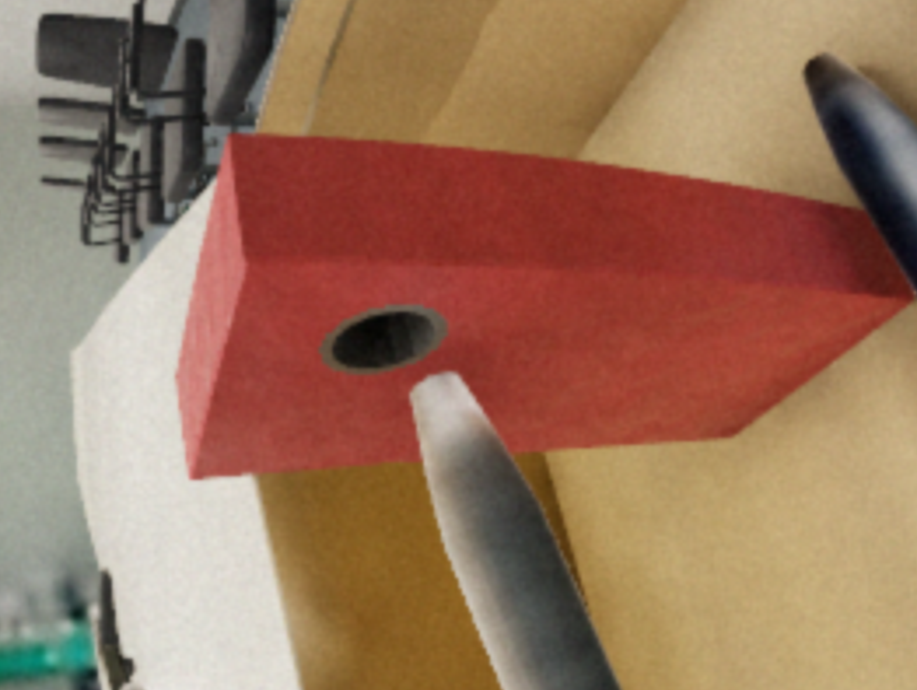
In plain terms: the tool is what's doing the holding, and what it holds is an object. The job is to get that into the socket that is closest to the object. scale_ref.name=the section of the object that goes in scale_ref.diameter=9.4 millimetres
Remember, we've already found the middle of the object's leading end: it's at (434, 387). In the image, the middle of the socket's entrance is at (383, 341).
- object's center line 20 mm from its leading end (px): (503, 551)
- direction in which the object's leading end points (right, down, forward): [-0.39, -0.88, 0.26]
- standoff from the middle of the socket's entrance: 3.3 mm
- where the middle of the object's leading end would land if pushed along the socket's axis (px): (428, 361)
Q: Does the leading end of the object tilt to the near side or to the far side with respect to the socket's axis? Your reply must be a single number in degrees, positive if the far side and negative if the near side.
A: 0
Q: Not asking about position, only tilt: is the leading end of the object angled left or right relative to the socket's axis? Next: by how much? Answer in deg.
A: left, 7°
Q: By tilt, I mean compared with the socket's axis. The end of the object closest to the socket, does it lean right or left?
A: It leans left.
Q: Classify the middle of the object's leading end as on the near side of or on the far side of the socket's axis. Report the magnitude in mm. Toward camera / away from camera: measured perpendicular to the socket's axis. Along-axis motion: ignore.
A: far side, 6.7 mm
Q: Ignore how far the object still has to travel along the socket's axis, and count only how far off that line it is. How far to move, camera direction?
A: 6.7 mm toward the camera.
